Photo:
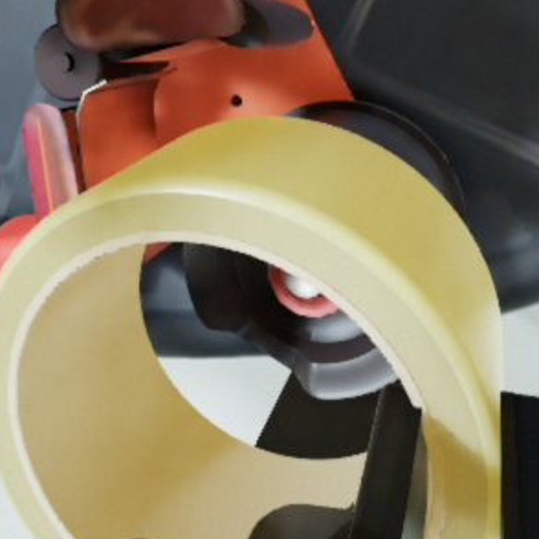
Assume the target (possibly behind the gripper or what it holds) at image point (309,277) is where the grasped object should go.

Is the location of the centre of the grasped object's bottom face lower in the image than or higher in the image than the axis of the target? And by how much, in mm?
Lower, 2.8 mm
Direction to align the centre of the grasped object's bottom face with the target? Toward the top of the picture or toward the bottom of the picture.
Up
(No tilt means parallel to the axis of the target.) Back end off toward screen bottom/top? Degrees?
Toward screen bottom, 5°
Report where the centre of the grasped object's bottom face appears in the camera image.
(284, 315)
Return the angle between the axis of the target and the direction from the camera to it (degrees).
24 degrees
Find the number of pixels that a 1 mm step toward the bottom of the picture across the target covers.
3.7
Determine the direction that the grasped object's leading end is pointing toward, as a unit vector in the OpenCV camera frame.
[0.30, -0.20, 0.93]
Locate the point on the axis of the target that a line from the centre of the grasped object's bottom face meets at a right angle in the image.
(292, 305)
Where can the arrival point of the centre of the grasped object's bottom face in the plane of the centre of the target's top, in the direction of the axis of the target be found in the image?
(302, 287)
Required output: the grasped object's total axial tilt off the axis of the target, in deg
5 degrees
